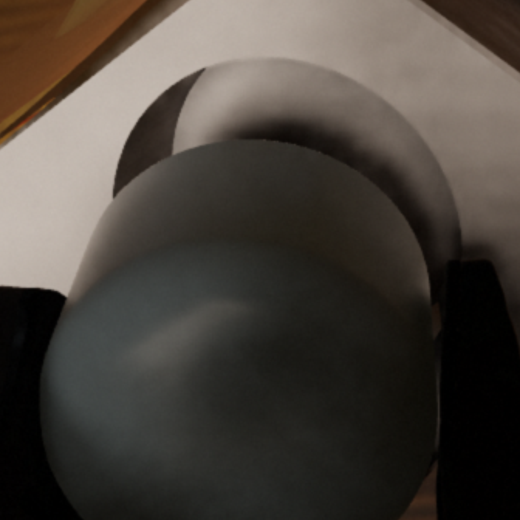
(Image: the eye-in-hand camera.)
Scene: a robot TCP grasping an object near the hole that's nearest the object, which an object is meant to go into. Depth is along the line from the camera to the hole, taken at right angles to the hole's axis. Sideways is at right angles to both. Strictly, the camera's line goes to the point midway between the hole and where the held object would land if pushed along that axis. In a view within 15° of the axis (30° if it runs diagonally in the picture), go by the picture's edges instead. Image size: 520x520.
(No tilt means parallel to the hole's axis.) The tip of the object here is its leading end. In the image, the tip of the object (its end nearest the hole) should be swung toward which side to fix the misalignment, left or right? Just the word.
right

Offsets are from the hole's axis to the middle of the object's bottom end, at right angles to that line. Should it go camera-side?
Yes.
